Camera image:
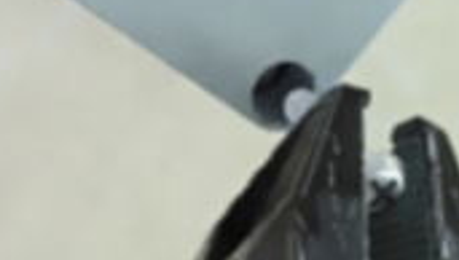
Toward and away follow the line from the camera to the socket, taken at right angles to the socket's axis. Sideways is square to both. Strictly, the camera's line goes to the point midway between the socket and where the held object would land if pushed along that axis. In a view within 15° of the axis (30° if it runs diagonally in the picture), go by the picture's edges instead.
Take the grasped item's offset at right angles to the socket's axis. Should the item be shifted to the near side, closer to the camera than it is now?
Yes
